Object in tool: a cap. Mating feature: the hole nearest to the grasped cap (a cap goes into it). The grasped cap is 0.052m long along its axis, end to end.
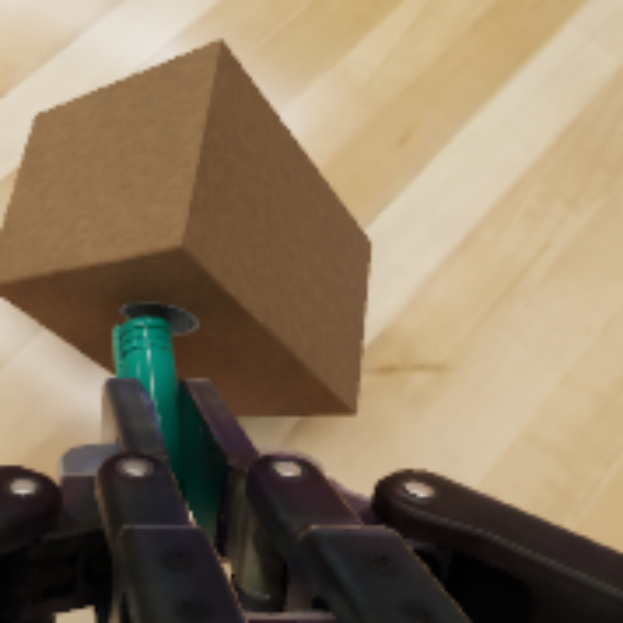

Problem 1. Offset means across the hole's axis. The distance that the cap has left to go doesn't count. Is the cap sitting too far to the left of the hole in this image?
Yes

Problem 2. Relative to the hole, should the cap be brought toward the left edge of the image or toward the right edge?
It should be brought toward the right edge.

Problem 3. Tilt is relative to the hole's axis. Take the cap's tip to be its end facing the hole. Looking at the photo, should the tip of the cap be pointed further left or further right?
It should be pointed further right.

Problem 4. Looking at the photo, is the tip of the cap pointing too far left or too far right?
It's pointing too far left.

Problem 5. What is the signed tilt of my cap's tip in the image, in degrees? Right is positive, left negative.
-15.9°

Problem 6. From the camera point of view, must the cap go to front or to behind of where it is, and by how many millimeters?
To behind, 3 mm

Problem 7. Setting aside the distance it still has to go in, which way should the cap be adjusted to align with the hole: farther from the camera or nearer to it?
Farther
